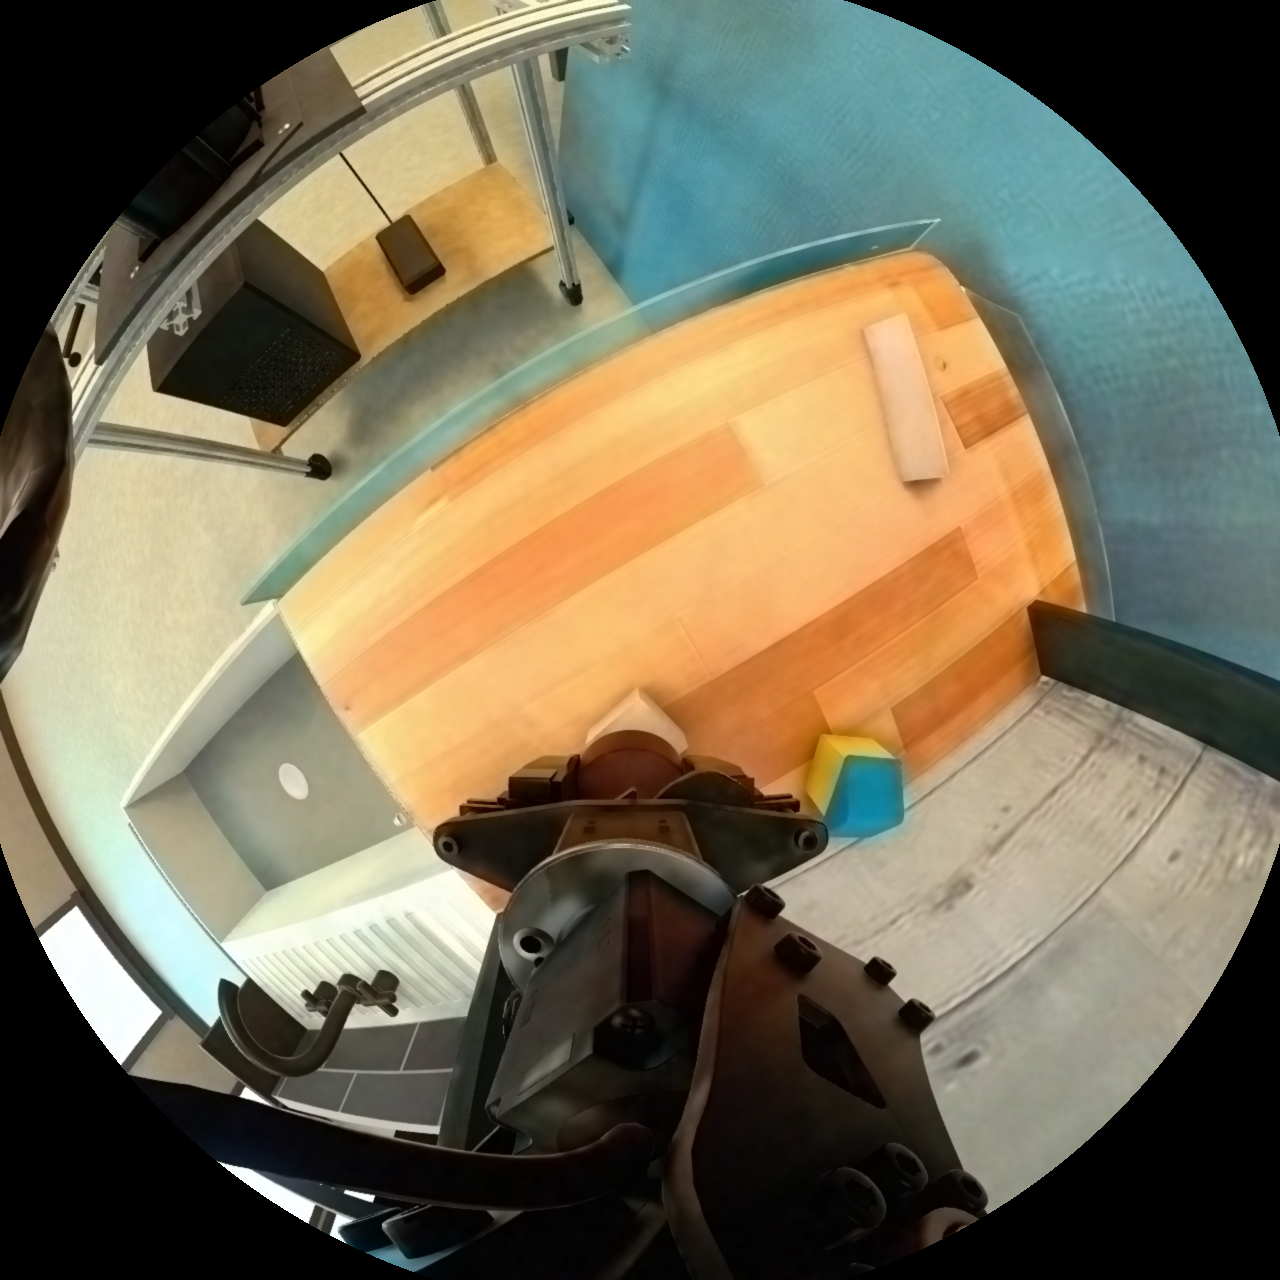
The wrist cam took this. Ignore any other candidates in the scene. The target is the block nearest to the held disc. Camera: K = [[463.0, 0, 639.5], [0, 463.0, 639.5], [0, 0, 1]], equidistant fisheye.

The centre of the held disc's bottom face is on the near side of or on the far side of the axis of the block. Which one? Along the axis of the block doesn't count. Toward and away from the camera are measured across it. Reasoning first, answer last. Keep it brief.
Leading end at [630, 772], block at [637, 746]
Gap along the axis ≈ 9.7 mm
Pushed straight on, it lands at [630, 761]
Its miss has a component of 15.4 px to the far side
Scale that way ≈ 2.24 px/mm
Offset = 15.4 / 2.24 = 6.9 mm
Final answer: Far side
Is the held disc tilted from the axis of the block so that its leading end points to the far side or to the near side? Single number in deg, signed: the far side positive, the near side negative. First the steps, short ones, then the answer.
If it were straight, the held disc would be seen about 28° from end-on
It's seen about 36° from end-on
Its back end leans 36 - 28 = 8° to the far side, so its leading end points to the near side
Final answer: -8
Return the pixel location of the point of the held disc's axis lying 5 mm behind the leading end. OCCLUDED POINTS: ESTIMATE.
[630, 780]
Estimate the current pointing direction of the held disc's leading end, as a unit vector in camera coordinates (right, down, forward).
[-0.02, -0.33, 0.94]
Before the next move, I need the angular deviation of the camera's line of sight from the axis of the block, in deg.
24
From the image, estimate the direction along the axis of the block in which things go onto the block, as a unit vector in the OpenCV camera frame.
[-0.03, -0.19, 0.98]
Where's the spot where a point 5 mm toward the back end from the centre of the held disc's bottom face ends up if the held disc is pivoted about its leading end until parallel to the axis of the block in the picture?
[631, 778]
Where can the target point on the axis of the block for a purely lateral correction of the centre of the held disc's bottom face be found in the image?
[637, 756]
